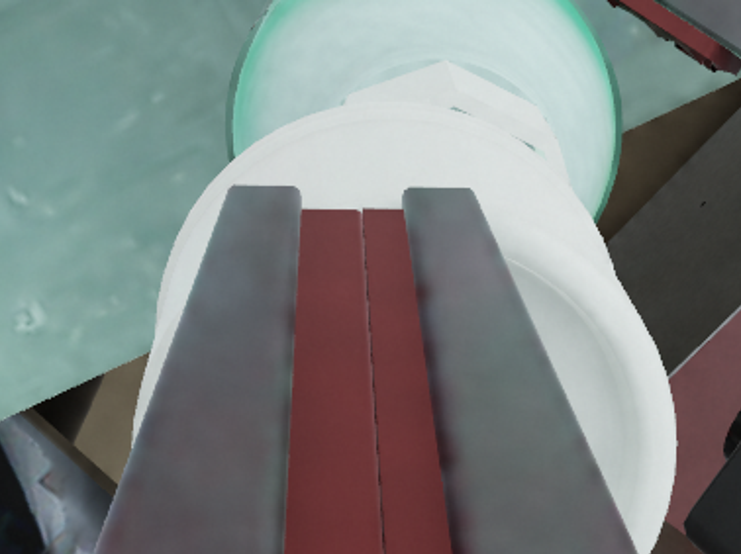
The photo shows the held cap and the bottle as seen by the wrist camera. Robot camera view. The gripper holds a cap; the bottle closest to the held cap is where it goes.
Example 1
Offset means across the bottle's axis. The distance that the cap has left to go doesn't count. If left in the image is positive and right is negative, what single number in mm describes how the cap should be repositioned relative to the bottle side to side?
-5.6 mm
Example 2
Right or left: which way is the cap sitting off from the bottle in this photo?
left
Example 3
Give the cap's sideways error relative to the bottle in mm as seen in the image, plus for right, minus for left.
-5.6 mm
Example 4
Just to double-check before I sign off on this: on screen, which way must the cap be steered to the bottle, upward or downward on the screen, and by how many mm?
Downward, 1.9 mm
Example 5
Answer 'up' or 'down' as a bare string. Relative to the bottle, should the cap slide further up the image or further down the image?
down
